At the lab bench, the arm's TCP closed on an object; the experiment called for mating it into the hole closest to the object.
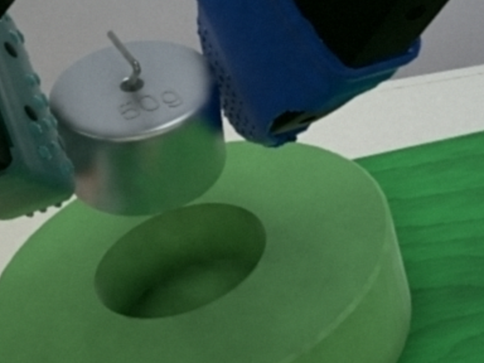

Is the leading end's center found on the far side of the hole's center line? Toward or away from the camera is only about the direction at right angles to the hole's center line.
Yes
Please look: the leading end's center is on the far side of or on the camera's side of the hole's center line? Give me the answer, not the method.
Far side
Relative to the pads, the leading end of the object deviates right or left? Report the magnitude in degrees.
Right, 1 degree
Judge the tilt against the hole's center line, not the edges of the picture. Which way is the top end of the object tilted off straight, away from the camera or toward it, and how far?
Toward the camera, 9 degrees
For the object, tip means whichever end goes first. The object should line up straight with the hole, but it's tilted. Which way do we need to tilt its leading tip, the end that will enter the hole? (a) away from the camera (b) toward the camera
b
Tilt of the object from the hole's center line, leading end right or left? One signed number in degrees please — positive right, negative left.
-9
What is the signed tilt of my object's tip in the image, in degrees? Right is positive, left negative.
-9°
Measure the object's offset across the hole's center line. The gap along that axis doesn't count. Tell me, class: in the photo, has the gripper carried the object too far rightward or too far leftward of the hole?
It has carried it too far rightward.
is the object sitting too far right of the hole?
yes
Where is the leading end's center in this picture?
(146,165)
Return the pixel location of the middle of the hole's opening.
(178,257)
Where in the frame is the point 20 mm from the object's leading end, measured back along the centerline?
(126,53)
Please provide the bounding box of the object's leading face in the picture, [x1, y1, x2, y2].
[67, 117, 227, 219]
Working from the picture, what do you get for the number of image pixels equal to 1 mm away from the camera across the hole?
3.5
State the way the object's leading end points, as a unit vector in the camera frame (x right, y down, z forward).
[0.12, 0.70, 0.70]
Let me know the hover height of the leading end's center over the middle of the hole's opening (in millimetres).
16.9 mm
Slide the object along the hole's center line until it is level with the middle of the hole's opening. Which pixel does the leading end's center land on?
(180,251)
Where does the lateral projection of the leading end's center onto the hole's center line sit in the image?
(144,171)
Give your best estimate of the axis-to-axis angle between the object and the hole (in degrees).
13 degrees
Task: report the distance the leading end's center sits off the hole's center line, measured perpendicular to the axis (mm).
1.6 mm
